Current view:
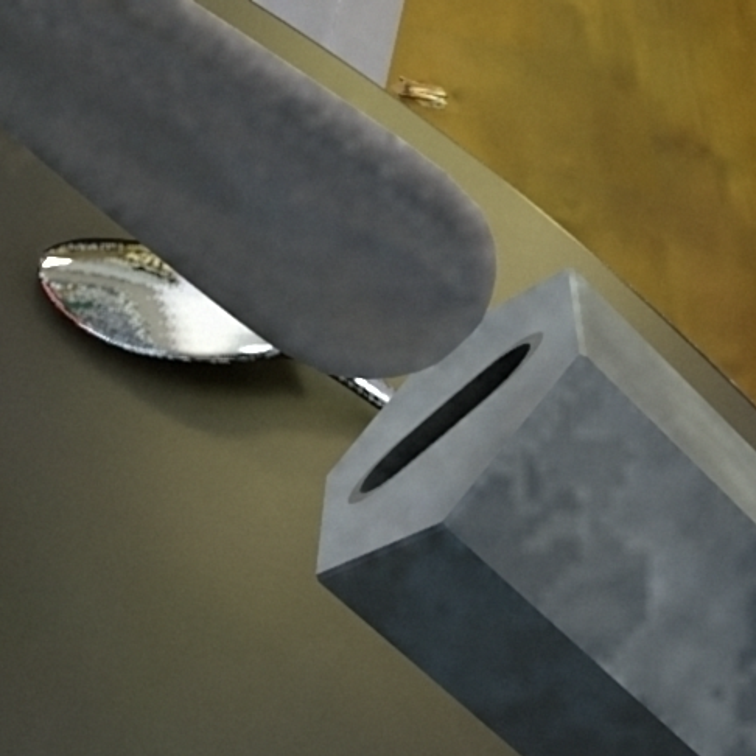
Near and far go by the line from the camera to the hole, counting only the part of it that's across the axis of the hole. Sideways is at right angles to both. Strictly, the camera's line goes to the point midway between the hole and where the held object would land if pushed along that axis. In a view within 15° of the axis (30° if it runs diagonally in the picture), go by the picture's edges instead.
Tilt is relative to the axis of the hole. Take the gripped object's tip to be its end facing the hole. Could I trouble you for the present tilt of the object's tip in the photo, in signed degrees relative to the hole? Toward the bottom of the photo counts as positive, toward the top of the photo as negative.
-7°
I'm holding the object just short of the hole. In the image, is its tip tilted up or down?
Up
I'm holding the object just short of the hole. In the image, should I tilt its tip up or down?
Down
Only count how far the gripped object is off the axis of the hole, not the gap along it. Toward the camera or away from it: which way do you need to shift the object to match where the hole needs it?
Away
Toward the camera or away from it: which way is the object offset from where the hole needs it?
Toward
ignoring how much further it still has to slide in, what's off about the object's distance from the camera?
it's too close
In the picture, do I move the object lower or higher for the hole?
Move it lower in the picture.
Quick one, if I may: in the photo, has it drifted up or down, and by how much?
Up, 6.4 mm
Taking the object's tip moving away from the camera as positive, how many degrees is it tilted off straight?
11°
